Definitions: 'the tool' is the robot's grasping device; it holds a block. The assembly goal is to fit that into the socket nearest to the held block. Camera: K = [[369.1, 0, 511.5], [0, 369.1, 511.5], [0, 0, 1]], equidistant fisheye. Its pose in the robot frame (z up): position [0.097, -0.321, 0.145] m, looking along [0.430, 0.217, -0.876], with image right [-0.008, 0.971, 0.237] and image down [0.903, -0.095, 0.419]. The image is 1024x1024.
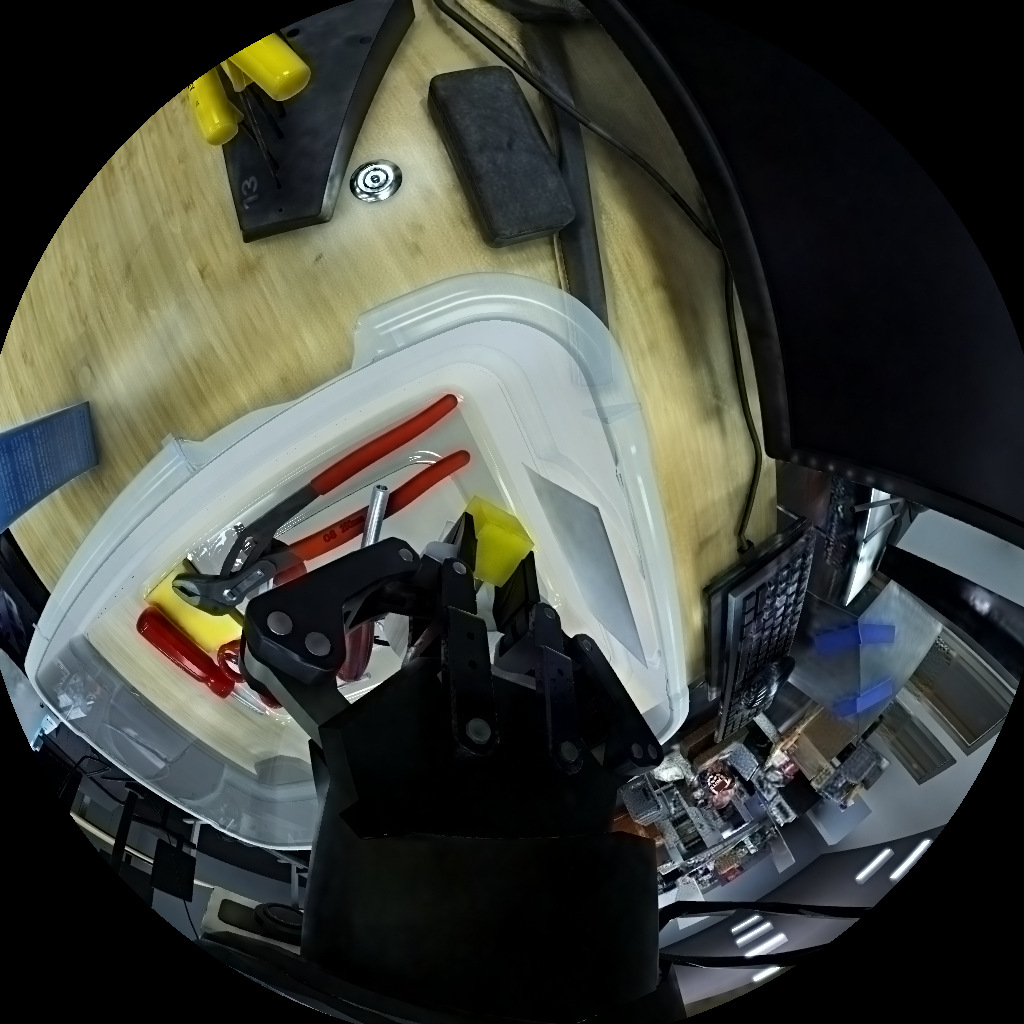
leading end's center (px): (472,562)
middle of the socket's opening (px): (463,588)
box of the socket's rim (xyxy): [438, 565, 491, 612]
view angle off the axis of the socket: 60°
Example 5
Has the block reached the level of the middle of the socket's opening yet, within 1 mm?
no
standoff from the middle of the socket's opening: 18.1 mm
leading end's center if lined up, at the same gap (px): (480,558)
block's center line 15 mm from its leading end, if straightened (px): (487,535)
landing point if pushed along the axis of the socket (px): (456,592)
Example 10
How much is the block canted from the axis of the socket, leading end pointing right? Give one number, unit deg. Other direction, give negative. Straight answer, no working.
-6
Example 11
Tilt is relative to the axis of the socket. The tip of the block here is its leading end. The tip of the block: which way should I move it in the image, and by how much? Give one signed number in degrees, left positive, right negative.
-6°
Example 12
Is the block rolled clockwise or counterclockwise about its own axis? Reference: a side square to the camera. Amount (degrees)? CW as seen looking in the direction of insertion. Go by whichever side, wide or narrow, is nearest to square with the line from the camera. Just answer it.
29° counterclockwise
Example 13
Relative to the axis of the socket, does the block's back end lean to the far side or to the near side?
far side
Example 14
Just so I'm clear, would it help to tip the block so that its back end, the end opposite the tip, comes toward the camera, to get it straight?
Yes
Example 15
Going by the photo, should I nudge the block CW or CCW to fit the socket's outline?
Nudge it 7° CW.
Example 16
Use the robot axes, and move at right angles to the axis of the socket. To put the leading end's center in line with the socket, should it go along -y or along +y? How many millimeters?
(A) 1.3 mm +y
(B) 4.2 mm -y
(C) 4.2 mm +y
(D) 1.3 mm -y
C
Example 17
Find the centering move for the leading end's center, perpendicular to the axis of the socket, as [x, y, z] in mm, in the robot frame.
[2.3, 4.2, -6.0]
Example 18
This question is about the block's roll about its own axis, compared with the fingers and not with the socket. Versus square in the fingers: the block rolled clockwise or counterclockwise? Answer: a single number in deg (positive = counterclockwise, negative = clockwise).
11
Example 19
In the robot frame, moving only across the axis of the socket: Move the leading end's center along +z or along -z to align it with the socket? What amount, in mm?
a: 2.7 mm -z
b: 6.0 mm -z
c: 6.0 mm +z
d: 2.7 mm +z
b
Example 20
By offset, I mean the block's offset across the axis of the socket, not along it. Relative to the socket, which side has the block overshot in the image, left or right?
Left
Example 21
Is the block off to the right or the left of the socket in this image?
The left
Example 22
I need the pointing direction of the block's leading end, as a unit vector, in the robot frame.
[0.81, -0.58, 0.01]
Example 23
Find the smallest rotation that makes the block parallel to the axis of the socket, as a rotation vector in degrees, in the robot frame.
[0, 0, 7]
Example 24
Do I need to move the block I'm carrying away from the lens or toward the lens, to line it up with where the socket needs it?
I need to move it away from the lens.
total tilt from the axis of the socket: 7°
